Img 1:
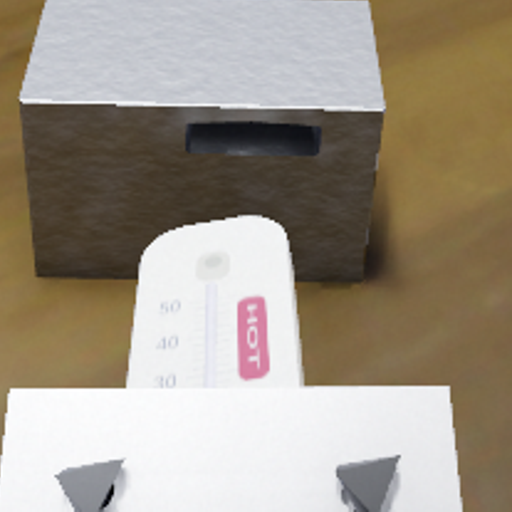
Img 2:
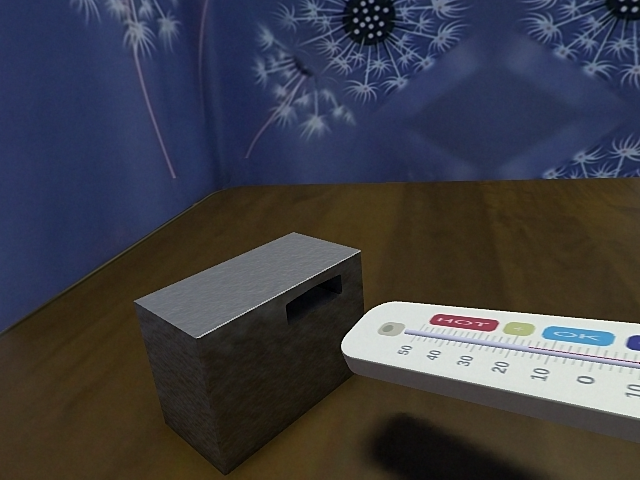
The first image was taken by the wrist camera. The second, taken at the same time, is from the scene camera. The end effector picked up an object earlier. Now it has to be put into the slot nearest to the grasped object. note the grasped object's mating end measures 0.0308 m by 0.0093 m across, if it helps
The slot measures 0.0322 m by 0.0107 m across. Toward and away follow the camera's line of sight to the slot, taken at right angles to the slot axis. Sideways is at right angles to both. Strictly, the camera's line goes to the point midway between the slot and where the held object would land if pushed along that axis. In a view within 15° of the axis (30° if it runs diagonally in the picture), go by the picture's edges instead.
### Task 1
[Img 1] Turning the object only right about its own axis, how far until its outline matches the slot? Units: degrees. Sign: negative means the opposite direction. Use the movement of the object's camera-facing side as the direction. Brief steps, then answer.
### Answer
Across its leading end, its midline runs from (168, 244) to (265, 227)
Matched to the slot, that would run from (167, 235) to (265, 236)
So it's rolled about 12° left
=> 12
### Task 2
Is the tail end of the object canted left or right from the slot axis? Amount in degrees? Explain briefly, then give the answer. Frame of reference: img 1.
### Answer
Leading end at (216, 236)
30 mm back along its center line: (216, 330)
If it were straight, that would be at (212, 355)
The difference has a component of 3.6 px right
At about 5.23 px/mm, that's 3.6 / 5.23 = 0.7 mm
Its tail end leans asin(0.7 / 30) = 1° that way, so its leading end points left
=> 1° right
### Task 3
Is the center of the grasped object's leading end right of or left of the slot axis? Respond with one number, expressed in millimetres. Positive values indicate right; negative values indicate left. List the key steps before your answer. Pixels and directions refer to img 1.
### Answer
Leading end at (216, 236), slot at (253, 138)
Gap along the axis ≈ 28.8 mm
Pushed straight in, it lands at (220, 143)
Its miss has a component of 32.9 px left
Scale that way ≈ 4.2 px/mm
Offset = 32.9 / 4.2 = 7.8 mm
=> -7.8
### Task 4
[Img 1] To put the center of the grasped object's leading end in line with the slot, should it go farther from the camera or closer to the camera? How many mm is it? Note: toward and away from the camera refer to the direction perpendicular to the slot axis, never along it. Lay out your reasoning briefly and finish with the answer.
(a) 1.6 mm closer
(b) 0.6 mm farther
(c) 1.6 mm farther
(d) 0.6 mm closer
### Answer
Img 1: leading end at (216, 236), slot at (253, 138)
Img 2: leading end at (358, 333), slot at (315, 298)
Let g be the gap along the axis, d the offset away from img 1's camera, and s the offset to the right in img 1
s ≈ -7.8 mm
In img 1 it looks 20.6 mm out along the axis: 0.68 g + 0.73 d + 0.02 s = 20.6
In img 2 it looks 6.2 mm across the axis (down is positive): 0.78 d - 0.63 s = 6.2
Solving: g = 28.8 mm, d = 1.6 mm
=> a
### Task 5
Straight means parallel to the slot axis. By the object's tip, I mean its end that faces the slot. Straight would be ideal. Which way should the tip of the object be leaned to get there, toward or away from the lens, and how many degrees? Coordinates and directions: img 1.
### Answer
Toward the lens, 12°
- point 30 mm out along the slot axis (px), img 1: (253, 235)
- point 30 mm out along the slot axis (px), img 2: (374, 320)
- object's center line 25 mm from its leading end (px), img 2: (418, 342)
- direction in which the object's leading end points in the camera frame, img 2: [-0.70, 0.02, 0.71]
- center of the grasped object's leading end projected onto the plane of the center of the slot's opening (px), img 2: (302, 309)
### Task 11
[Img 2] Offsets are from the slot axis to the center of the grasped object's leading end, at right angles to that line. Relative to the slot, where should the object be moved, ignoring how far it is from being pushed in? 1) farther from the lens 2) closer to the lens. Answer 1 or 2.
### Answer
1
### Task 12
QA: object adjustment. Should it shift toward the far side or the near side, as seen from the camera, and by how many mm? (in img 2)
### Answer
Far side, 4.9 mm
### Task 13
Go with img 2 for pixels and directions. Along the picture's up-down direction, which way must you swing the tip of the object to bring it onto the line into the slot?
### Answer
Upward
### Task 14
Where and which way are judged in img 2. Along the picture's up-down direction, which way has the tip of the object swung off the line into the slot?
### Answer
Downward
